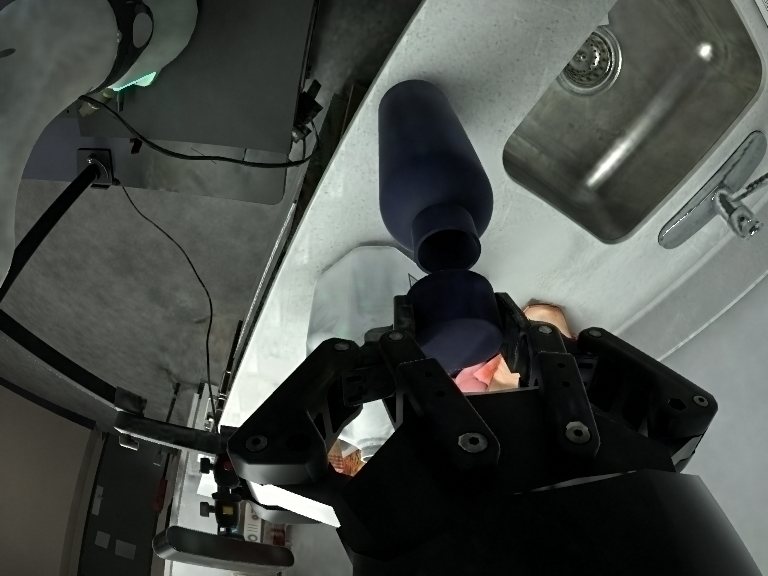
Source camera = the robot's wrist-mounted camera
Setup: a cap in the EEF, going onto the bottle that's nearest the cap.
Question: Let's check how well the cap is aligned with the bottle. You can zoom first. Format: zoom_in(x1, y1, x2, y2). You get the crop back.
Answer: zoom_in(320, 150, 550, 380)
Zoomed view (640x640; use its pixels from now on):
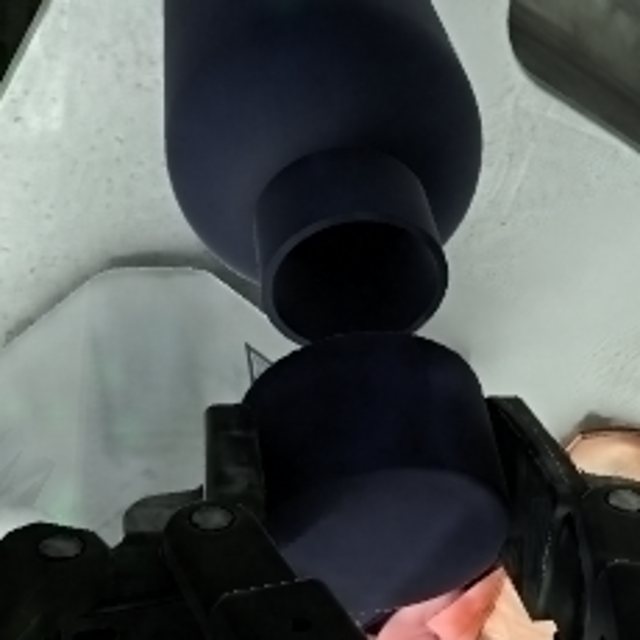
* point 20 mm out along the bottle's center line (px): [371, 362]
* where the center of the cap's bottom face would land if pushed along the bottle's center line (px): [337, 291]
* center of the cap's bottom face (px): [360, 414]
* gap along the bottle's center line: 31.3 mm
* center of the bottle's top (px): [355, 287]
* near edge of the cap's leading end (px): [343, 330]

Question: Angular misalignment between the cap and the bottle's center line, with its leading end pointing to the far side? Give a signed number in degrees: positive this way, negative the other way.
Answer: -1
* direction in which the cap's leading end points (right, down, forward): [-0.01, -0.75, 0.66]
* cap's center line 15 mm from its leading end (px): [371, 485]

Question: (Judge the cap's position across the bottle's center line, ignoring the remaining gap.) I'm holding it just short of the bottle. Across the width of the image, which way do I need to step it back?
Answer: To the right.
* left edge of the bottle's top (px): [261, 306]

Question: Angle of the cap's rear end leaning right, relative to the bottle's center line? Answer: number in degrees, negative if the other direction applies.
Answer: -1

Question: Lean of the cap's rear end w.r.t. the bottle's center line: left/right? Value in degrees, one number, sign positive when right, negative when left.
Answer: -1
